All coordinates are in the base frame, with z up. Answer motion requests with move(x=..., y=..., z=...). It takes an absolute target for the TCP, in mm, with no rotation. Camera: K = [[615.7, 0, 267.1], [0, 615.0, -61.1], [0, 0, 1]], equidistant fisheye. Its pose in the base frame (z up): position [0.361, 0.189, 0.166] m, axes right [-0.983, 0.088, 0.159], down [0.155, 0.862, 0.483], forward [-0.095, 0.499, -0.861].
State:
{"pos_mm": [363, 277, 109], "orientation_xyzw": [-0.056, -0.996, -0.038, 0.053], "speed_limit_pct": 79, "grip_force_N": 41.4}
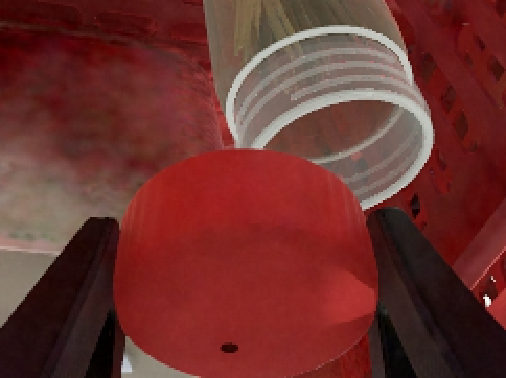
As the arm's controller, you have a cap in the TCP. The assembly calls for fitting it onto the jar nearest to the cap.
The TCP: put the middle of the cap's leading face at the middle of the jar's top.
move(x=344, y=269, z=101)
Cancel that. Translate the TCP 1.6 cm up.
move(x=363, y=277, z=125)
